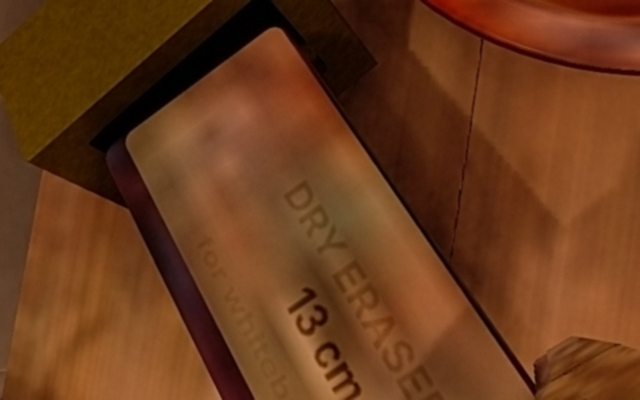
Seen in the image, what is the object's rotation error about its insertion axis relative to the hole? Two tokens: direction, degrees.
clockwise 4
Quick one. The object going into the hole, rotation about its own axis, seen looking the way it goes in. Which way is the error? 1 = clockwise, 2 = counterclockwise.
1
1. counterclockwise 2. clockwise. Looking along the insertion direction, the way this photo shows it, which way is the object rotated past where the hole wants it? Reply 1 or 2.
2
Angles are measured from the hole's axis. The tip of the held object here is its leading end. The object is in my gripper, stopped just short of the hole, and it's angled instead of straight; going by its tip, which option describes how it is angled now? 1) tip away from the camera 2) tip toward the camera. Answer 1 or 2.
2
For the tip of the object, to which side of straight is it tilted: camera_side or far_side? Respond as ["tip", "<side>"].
["tip", "camera_side"]
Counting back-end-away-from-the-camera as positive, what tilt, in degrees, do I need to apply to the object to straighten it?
-8 degrees
